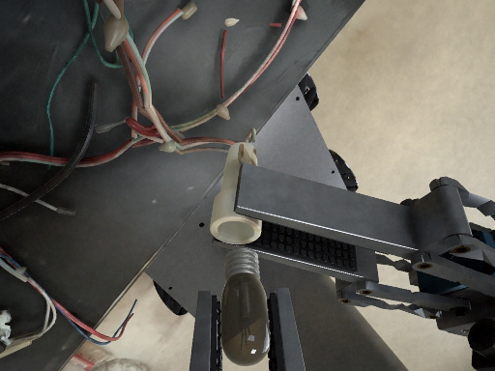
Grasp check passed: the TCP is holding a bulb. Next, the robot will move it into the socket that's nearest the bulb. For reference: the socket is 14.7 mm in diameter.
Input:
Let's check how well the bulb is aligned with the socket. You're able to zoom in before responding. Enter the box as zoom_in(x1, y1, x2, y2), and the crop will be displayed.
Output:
zoom_in(140, 141, 370, 371)
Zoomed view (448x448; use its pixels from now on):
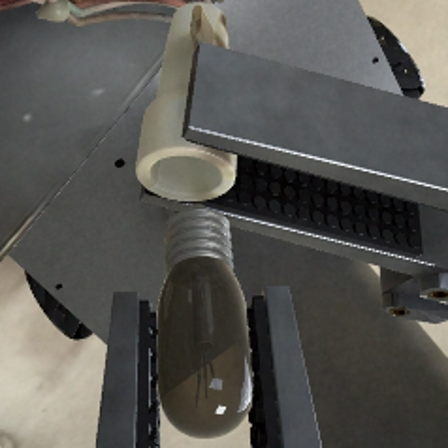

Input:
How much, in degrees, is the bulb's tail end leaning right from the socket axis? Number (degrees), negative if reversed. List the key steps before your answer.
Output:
Leading end at (196, 208)
30 mm back along its center line: (203, 343)
If it were straight, that would be at (184, 351)
The difference has a component of 17.5 px right
At about 5.44 px/mm, that's 17.5 / 5.44 = 3.2 mm
Its tail end leans asin(3.2 / 30) = 6° that way, so its leading end points left
So: 6

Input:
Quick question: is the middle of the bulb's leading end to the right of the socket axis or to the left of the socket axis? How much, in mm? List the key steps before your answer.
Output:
Leading end at (196, 208), socket at (185, 177)
Gap along the axis ≈ 4.6 mm
Pushed straight in, it lands at (197, 189)
Its miss has a component of 13.6 px right
Scale that way ≈ 4.61 px/mm
Offset = 13.6 / 4.61 = 3.0 mm
So: 3.0 mm right

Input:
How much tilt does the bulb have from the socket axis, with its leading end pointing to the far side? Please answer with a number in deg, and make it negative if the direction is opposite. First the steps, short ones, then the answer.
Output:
If it were straight, the bulb would be seen about 61° from end-on
It's seen about 53° from end-on
Its tail end leans 61 - 53 = 8° to the near side, so its leading end points to the far side
So: 8

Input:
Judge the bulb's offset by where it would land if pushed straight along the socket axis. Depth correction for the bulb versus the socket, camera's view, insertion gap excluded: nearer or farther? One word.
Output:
nearer

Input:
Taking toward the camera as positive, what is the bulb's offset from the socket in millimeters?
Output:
-4.8 mm

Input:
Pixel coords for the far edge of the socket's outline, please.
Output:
(183, 195)

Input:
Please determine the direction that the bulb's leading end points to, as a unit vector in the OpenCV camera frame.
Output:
[-0.06, -0.68, 0.73]
